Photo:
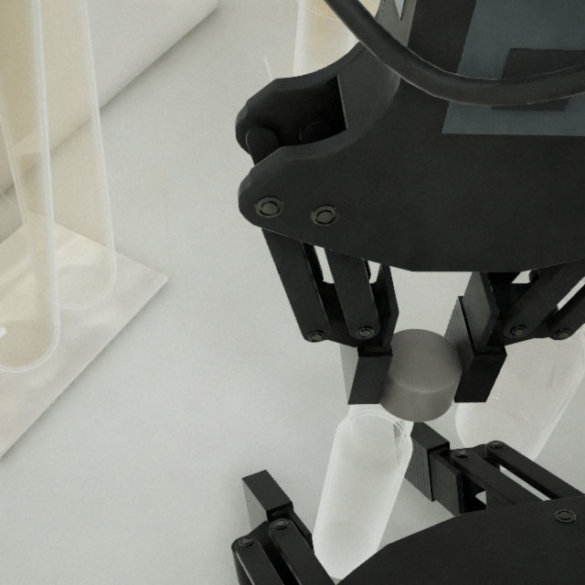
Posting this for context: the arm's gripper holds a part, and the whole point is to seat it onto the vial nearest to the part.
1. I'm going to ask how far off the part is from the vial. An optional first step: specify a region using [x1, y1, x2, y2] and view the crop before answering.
[320, 320, 500, 500]
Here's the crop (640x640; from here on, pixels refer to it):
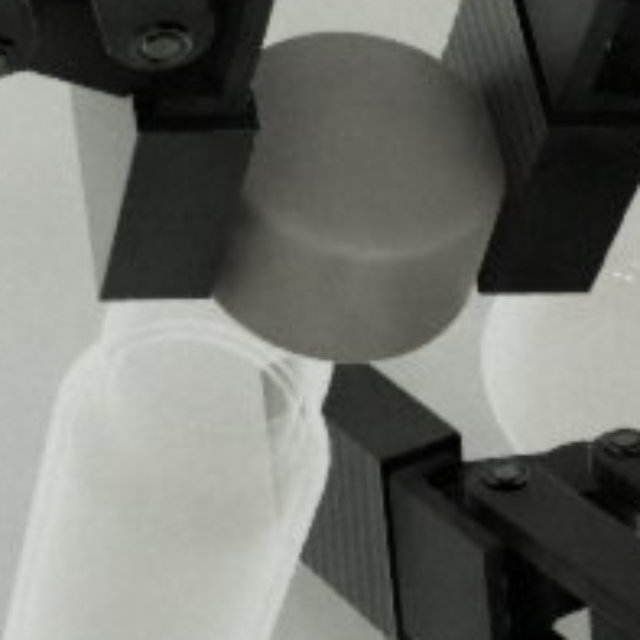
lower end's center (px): (330, 250)

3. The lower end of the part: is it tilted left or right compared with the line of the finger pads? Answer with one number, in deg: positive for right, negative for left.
0
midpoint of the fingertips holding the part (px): (325, 193)
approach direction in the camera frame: [-0.08, 0.67, 0.74]
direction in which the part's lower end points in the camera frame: [-0.08, 0.71, 0.70]
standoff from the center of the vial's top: 4.7 mm

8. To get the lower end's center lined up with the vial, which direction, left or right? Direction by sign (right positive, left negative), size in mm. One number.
-5.7

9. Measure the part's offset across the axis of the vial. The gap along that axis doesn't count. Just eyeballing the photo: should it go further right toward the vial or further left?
It should go further left.
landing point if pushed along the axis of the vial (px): (318, 288)

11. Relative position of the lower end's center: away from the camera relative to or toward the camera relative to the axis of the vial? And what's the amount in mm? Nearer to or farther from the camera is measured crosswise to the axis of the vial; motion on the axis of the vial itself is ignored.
away, 6.2 mm

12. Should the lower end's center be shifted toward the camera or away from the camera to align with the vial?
toward

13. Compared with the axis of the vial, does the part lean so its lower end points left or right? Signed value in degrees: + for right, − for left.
1

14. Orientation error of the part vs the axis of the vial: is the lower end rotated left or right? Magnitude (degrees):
right, 1°

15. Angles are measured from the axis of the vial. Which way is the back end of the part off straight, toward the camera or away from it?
Away from the camera, by 3°.

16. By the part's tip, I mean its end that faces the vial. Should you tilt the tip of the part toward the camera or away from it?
away
